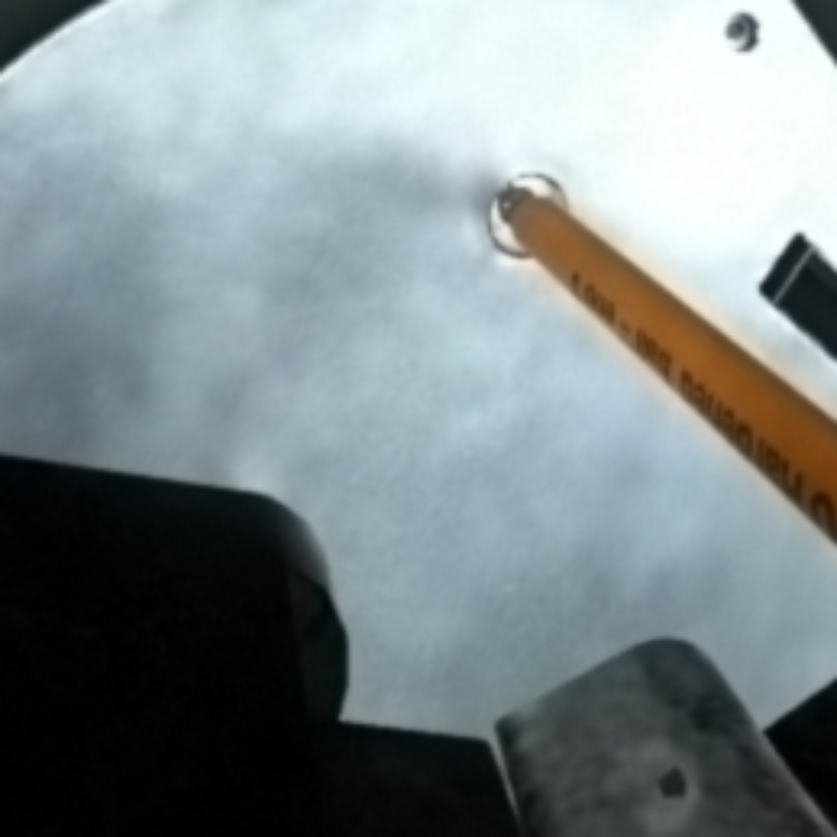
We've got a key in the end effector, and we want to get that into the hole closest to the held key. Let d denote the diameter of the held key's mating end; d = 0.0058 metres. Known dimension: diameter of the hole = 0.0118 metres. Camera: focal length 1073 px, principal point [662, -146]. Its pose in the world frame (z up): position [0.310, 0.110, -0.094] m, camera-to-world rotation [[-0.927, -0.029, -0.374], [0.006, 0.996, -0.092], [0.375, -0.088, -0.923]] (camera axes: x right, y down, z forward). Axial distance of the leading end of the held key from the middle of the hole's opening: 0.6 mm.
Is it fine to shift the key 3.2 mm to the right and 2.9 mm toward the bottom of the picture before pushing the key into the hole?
No. Tilt the key's back end 5.2° to the left and 4.6° toward the top of the picture, pivoting on its leading end. Then make that move, and guide it straight in.
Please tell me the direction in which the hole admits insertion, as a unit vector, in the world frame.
[0.00, 0.00, -1.00]
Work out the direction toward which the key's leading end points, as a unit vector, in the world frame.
[0.09, -0.08, -0.99]
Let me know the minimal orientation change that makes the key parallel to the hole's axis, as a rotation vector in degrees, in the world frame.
[5, 5, 0]
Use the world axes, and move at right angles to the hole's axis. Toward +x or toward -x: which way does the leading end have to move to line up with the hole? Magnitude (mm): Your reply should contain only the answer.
3.2 mm -x
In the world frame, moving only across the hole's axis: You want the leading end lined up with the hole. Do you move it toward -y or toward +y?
+y
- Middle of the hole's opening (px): [528, 215]
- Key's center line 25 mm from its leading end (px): [570, 251]
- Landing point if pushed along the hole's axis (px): [508, 199]
